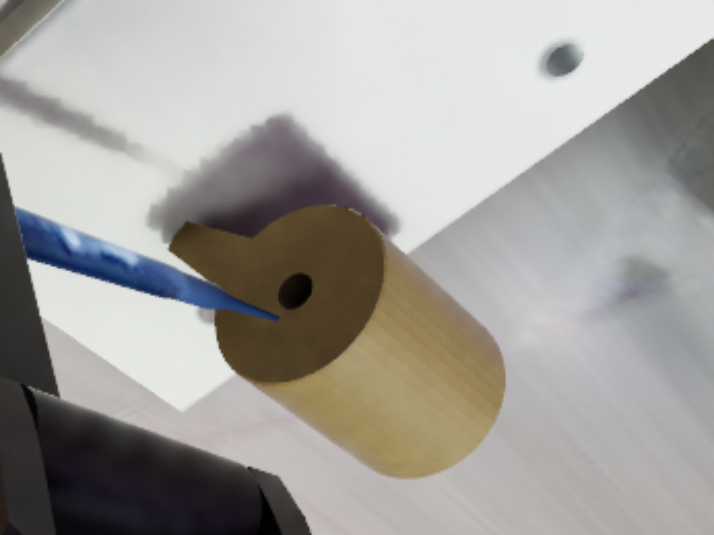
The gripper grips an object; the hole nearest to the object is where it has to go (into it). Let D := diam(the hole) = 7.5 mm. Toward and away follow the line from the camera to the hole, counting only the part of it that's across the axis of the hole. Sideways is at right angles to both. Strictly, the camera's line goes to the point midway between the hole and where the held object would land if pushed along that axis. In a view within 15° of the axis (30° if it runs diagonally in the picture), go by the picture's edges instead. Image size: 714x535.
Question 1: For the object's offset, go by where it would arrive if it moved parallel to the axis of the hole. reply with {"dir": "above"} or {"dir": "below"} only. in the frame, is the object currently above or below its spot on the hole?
{"dir": "below"}
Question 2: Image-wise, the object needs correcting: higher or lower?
Higher
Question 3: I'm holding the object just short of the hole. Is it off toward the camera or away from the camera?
It's off toward the camera.
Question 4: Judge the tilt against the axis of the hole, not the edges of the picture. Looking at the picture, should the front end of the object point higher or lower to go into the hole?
lower
